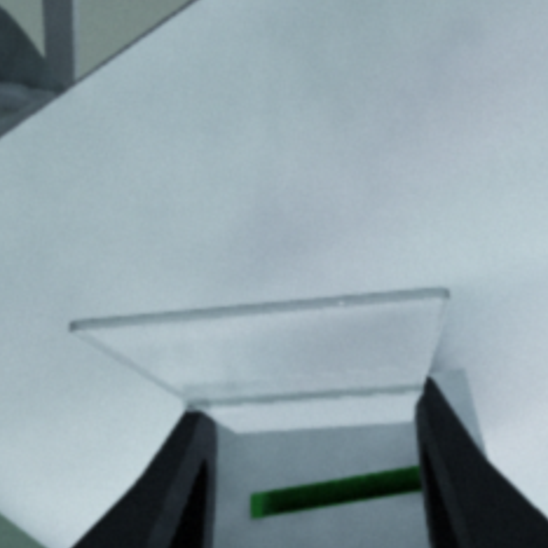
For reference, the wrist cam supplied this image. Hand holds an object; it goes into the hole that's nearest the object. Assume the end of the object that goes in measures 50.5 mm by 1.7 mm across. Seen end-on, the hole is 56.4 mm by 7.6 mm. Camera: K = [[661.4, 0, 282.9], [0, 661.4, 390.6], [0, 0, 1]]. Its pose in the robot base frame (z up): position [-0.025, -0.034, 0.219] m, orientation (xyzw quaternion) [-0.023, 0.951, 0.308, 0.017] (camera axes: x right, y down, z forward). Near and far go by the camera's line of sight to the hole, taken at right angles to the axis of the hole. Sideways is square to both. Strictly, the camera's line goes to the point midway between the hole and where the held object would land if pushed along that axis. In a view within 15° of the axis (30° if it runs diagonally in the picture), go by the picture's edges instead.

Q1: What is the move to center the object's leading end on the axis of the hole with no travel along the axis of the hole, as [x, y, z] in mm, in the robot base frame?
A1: [-3.1, 3.6, 9.9]

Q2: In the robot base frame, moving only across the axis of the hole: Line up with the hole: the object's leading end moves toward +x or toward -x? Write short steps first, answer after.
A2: Move to the right ≈ -1.4 mm, along [-0.88, -0.40, -0.27]
Move further from the camera ≈ -10.9 mm, along [0.40, -0.28, -0.87]
x: -1.4 × -0.88 + -10.9 × 0.4 = -3.1 mm
So: -x

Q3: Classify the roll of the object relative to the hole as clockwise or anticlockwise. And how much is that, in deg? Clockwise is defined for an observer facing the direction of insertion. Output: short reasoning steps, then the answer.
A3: Across its leading end, its midline runs from (238, 430) to (410, 419)
Matched to the hole, that would run from (238, 438) to (409, 411)
So it's rolled about 5° clockwise
So: 5° clockwise

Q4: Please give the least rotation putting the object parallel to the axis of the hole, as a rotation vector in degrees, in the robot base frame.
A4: [18, 8, 4]

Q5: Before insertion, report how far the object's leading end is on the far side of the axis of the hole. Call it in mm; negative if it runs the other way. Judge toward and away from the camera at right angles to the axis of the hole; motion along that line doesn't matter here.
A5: +10.9

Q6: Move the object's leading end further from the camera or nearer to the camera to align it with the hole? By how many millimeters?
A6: 10.9 mm nearer

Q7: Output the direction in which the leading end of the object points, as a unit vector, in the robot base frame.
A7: [-0.14, 0.72, -0.68]

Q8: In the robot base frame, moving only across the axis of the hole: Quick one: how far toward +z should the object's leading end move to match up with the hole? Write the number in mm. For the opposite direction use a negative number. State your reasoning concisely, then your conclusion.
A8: Move to the right ≈ -1.4 mm, along [-0.88, -0.40, -0.27]
Move further from the camera ≈ -10.9 mm, along [0.40, -0.28, -0.87]
z: -1.4 × -0.27 + -10.9 × -0.87 = 9.9 mm
So: +9.9

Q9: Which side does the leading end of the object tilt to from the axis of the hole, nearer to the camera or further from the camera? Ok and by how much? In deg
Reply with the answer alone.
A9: 20° further

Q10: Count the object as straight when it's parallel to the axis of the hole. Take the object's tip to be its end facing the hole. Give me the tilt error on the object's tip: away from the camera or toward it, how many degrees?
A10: Away from the camera, 20°
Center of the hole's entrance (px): (349, 490)
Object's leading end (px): (323, 425)
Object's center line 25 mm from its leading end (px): (314, 411)
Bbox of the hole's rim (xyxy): [261, 463, 443, 516]
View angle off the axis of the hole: 23°
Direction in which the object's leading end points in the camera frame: [0.15, 0.19, 0.97]
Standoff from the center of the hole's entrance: 25.0 mm
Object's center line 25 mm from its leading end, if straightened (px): (302, 382)
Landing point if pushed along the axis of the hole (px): (339, 459)
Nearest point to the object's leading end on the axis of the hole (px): (333, 458)
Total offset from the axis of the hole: 11.0 mm
